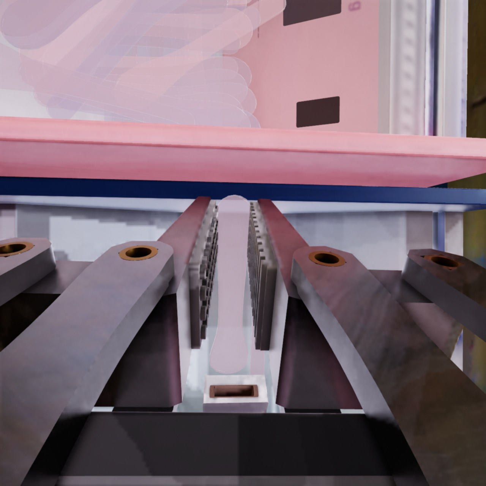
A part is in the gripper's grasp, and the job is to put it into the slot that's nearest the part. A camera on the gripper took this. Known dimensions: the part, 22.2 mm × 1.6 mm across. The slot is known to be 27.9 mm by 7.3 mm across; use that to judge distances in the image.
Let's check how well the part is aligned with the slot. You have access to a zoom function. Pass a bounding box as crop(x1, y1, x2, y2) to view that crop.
crop(100, 240, 340, 480)
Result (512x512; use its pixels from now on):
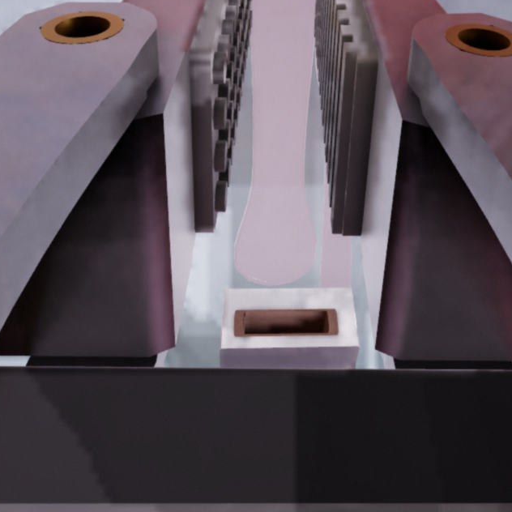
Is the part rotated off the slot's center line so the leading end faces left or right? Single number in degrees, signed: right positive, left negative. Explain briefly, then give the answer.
Leading end at [274, 283]
50 mm back along its center line: [278, 175]
If it were straight, that would be at [283, 160]
The difference has a component of 3.5 px left
At about 4.17 px/mm, that's 3.5 / 4.17 = 0.8 mm
Its back end leans asin(0.8 / 50) = 1° that way, so its leading end points right
Answer: +1
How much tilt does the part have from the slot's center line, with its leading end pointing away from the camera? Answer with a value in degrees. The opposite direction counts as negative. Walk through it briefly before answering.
If it were straight, the part would be seen about 33° from end-on
It's seen about 28° from end-on
Its back end leans 33 - 28 = 5° closer to the camera, so its leading end points farther from the camera
Answer: +5
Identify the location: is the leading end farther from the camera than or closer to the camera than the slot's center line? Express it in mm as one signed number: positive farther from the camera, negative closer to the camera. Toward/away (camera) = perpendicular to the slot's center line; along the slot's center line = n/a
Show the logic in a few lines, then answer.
Leading end at [274, 283], slot at [286, 322]
Gap along the axis ≈ 32.5 mm
Pushed straight in, it lands at [269, 344]
Its miss has a component of 23.4 px closer to the camera
Scale that way ≈ 3.09 px/mm
Offset = 23.4 / 3.09 = 7.6 mm
Answer: -7.6
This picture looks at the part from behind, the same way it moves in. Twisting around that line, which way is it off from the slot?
Counterclockwise.
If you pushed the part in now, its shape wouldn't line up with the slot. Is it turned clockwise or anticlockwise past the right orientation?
It's turned anticlockwise past it.
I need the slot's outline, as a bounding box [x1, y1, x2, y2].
[242, 311, 329, 334]
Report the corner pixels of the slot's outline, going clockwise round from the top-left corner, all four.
[243, 312], [327, 311], [329, 332], [242, 334]
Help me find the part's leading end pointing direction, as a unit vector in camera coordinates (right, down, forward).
[-0.05, 0.79, 0.61]
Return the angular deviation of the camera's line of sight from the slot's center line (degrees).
30
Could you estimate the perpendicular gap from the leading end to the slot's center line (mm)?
8.9
